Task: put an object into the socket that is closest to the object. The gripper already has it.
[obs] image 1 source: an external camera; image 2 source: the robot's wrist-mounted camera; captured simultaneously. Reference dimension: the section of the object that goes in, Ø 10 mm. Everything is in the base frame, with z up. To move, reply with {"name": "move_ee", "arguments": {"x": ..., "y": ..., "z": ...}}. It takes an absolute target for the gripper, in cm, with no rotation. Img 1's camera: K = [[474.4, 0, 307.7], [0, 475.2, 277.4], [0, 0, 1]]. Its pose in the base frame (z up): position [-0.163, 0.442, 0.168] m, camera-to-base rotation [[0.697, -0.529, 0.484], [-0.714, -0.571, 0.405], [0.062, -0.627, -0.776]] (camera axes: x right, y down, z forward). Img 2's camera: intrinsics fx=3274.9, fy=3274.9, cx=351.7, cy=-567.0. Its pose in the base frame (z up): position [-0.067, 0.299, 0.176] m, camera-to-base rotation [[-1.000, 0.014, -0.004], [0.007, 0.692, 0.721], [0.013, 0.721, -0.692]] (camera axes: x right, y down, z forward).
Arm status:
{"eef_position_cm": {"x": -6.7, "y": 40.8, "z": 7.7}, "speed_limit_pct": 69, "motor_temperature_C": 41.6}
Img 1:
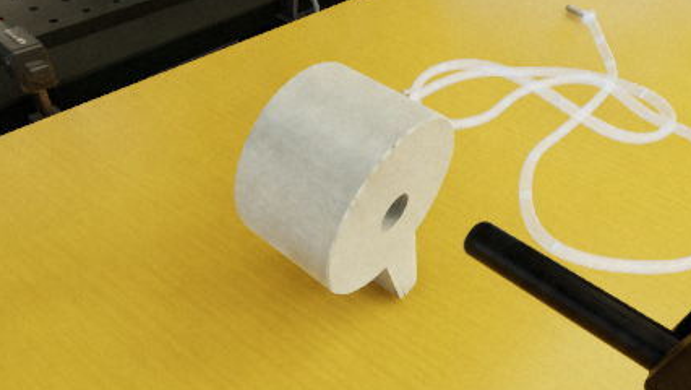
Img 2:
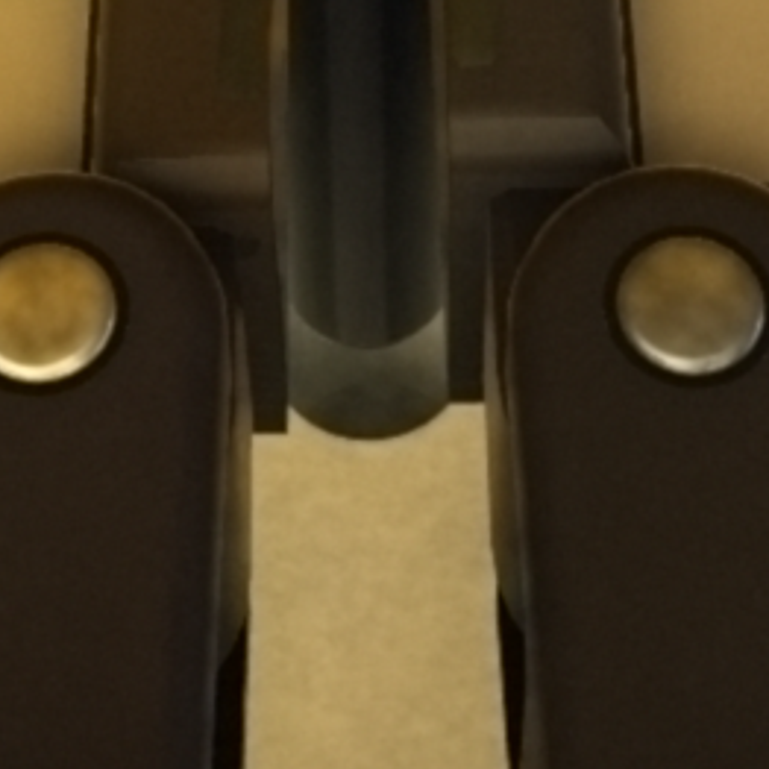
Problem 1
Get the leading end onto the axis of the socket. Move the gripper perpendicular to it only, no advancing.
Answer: {"name": "move_ee", "arguments": {"x": -6.7, "y": 40.8, "z": 6.8}}
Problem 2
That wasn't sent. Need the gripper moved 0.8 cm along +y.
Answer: {"name": "move_ee", "arguments": {"x": -6.7, "y": 41.6, "z": 7.7}}
